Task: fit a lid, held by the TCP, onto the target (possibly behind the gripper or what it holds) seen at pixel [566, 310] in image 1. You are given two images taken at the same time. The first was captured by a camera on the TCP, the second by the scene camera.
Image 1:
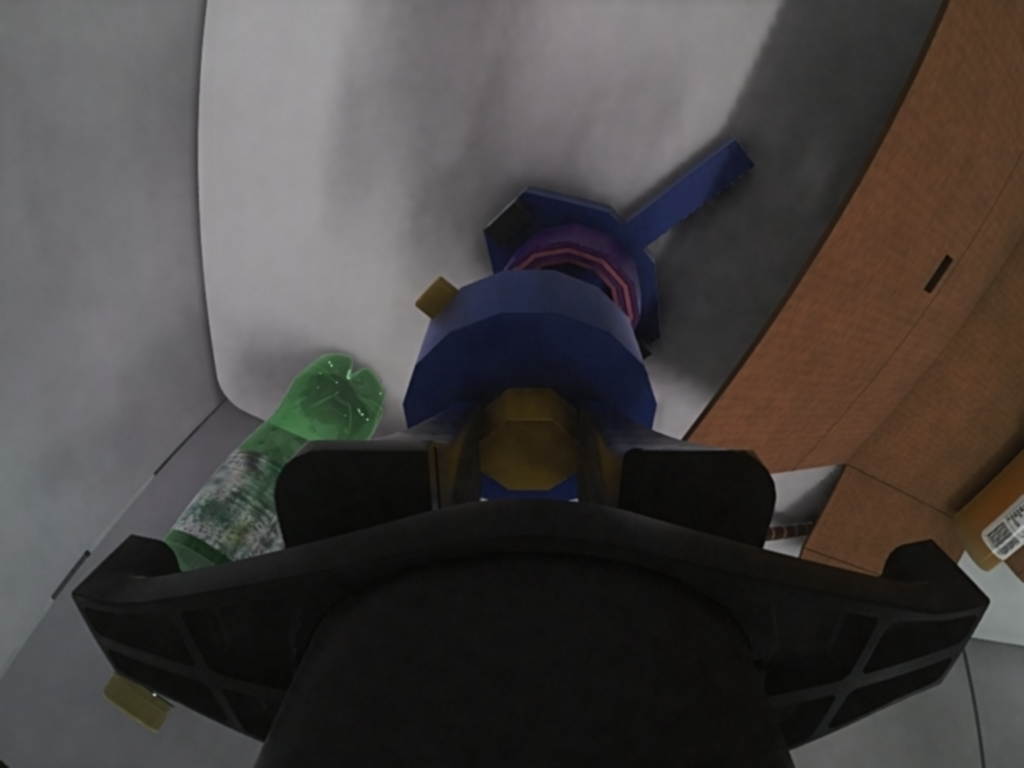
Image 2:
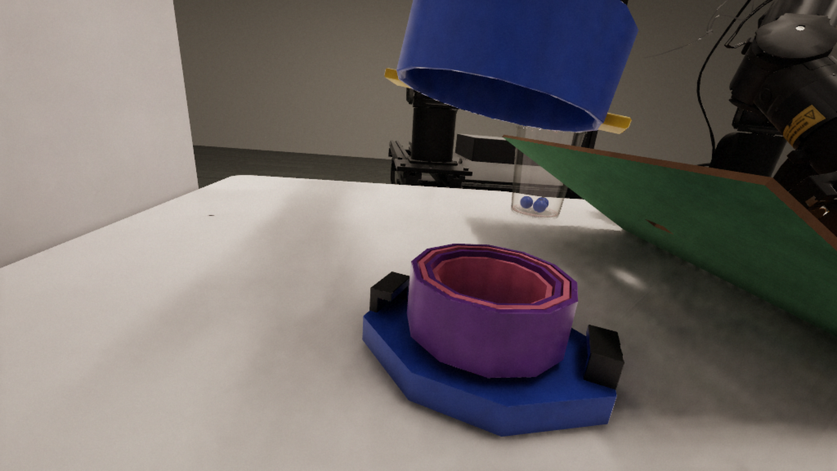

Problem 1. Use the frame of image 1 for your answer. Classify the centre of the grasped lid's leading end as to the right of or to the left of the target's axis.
Left
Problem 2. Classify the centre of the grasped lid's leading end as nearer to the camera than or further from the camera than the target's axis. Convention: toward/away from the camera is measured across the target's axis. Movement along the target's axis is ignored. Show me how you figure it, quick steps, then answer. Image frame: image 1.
Image 1: leading end at (530, 370), target at (566, 310)
Image 2: leading end at (494, 104), target at (492, 271)
Let g be the gap along the axis, d the offset away from image 1's camera, and s the offset to the right in image 1
s ≈ -5.7 mm
In image 1 it looks 21.9 mm out along the axis: 0.48 g + 0.87 d + 0.02 s = 21.9
In image 2 it looks 57.6 mm out along the axis: 0.93 g - 0.35 d + 0.14 s = 57.6
Solving: g = 59.9 mm, d = -7.7 mm
=> Nearer
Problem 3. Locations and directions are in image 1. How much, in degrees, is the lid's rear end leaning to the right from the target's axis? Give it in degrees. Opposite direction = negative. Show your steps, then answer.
Leading end at (530, 370)
30 mm back along its center line: (529, 433)
If it were straight, that would be at (507, 432)
The difference has a component of 20.9 px to the right
At about 3.64 px/mm, that's 20.9 / 3.64 = 5.7 mm
Its rear end leans asin(5.7 / 30) = 11° that way, so its leading end points to the left
=> 11
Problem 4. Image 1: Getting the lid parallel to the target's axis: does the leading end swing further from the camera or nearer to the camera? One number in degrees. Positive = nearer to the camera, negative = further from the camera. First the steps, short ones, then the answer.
Leading end at (530, 370)
30 mm back along its center line: (529, 433)
If it were straight, that would be at (507, 432)
The difference has a component of 4.4 px nearer to the camera
At about 2.63 px/mm, that's 4.4 / 2.63 = 1.7 mm
Its rear end leans asin(1.7 / 30) = 3° that way, so its leading end points further from the camera
=> 3
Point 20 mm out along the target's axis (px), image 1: (559, 333)
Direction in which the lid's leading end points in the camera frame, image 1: [0.03, -0.59, 0.81]
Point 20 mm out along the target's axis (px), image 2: (500, 221)
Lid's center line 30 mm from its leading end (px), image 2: (523, 11)
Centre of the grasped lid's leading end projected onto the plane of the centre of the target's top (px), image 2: (472, 262)
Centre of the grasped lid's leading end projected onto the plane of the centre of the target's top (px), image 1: (558, 290)
